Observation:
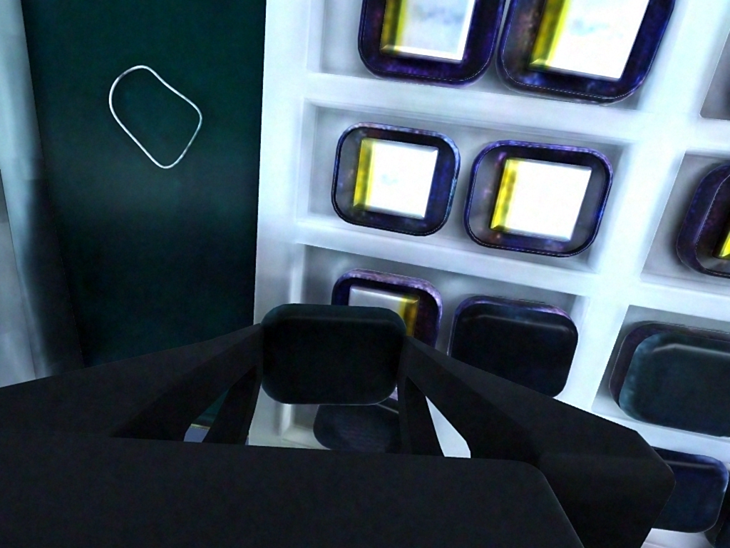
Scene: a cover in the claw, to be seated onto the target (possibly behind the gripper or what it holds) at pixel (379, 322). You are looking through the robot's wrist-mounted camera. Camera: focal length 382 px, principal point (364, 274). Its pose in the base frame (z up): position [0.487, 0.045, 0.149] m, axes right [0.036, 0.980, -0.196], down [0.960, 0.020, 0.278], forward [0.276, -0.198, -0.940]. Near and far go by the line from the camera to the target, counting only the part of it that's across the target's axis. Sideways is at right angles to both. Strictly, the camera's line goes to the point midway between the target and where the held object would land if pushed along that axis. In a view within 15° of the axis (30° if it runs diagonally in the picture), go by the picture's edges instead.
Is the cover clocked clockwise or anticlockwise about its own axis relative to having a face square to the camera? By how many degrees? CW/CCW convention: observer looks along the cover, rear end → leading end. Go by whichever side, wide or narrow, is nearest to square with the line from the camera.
Clockwise, 6 degrees
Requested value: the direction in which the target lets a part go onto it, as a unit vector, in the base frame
[0.00, 0.00, -1.00]
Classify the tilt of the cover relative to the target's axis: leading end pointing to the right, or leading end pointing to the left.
Left
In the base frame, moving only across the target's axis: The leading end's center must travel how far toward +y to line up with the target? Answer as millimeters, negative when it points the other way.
9
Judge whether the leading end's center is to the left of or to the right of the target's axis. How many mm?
Left, 10 mm
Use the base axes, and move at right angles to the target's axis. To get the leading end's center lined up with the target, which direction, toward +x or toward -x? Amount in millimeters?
+x, 4 mm
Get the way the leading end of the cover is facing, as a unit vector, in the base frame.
[-0.16, -0.28, -0.94]
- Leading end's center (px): (332, 356)
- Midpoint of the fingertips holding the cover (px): (334, 347)
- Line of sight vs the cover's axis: 37 degrees
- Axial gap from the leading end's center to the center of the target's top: 38 mm
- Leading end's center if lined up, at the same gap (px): (361, 369)
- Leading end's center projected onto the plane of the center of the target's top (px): (357, 312)
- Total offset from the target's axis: 10 mm
